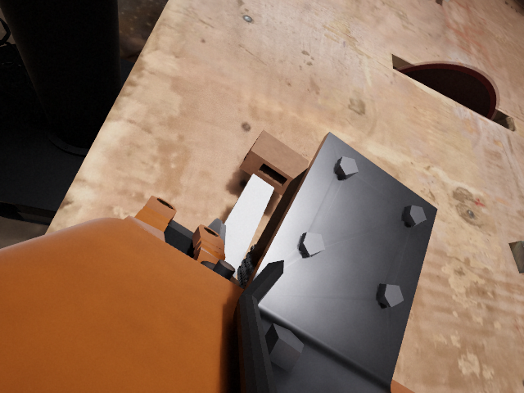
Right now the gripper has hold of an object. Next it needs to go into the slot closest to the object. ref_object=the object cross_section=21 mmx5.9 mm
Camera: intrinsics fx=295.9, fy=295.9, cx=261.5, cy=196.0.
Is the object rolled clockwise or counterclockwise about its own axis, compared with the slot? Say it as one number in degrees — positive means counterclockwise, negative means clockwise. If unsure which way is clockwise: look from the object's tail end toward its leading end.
-1
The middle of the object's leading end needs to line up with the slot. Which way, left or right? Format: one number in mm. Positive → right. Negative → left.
+5.5
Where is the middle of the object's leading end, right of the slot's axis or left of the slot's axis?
left
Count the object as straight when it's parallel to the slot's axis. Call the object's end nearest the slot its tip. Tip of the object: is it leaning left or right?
Right.
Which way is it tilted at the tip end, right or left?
right
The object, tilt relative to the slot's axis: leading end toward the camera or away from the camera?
toward
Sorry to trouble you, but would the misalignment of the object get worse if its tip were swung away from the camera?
No
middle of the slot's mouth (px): (272, 175)
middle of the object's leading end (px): (262, 183)
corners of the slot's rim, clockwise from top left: (263, 163), (287, 179), (281, 186), (257, 171)
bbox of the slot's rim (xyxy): [257, 163, 287, 186]
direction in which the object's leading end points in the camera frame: [0.28, -0.59, 0.76]
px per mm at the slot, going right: 1.2
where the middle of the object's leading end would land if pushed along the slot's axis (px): (266, 173)
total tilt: 4°
